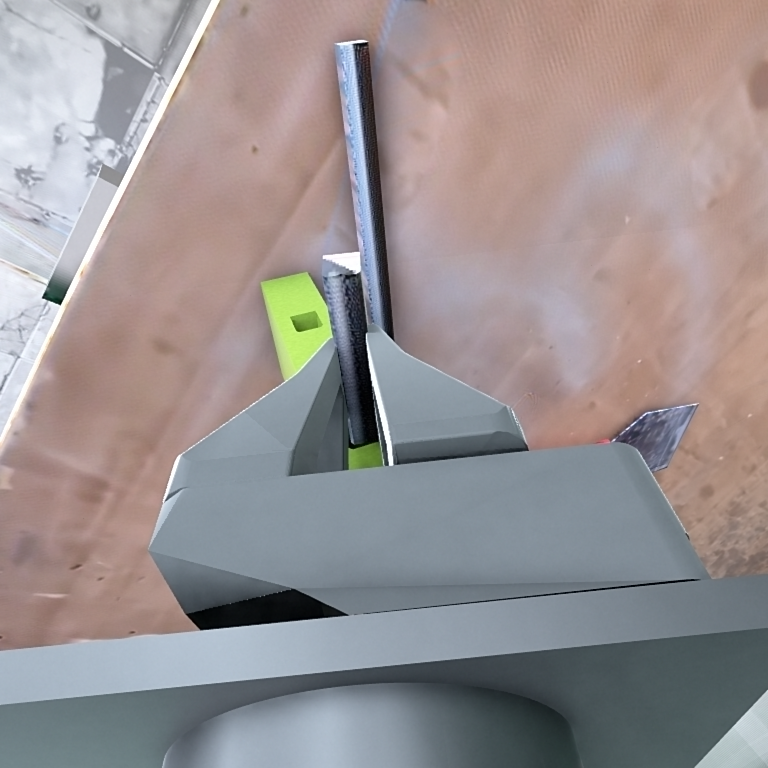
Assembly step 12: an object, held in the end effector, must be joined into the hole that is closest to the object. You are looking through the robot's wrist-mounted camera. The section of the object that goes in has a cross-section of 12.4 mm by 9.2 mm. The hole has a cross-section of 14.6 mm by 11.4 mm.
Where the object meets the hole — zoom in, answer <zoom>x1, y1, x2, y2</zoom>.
<zoom>260, 300, 440, 480</zoom>
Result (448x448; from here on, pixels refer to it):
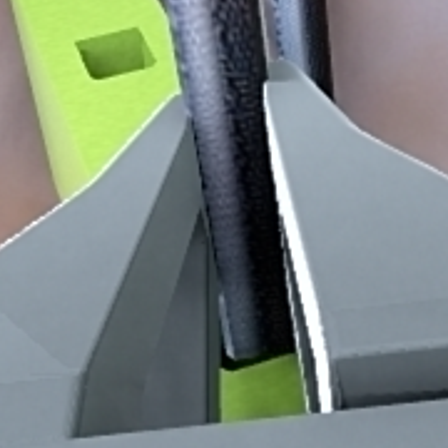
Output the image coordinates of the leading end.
[263, 323]
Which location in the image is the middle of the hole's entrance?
[248, 324]
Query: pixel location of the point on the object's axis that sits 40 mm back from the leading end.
[223, 51]
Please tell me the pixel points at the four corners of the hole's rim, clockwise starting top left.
[190, 302], [273, 278], [310, 348], [222, 374]
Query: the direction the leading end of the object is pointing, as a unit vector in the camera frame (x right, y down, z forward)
[0.08, 0.78, 0.62]
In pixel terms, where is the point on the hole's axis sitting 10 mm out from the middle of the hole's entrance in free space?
[240, 263]
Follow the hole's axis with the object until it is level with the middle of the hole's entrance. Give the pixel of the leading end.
[264, 330]
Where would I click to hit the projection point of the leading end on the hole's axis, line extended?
[247, 317]
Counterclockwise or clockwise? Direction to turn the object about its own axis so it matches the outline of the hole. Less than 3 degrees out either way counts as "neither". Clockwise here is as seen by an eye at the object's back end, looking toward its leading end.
Counterclockwise
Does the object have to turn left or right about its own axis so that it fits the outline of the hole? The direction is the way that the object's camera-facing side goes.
Right
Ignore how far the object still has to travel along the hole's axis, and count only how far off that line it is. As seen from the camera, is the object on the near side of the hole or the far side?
near
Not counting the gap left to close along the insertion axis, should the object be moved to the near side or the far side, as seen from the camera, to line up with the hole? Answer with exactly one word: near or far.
far
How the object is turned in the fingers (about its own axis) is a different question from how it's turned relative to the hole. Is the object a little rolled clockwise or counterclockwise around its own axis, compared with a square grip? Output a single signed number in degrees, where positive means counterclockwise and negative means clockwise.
0
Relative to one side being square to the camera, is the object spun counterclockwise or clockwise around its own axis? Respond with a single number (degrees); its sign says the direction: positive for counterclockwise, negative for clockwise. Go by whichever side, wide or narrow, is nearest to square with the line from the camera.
-4
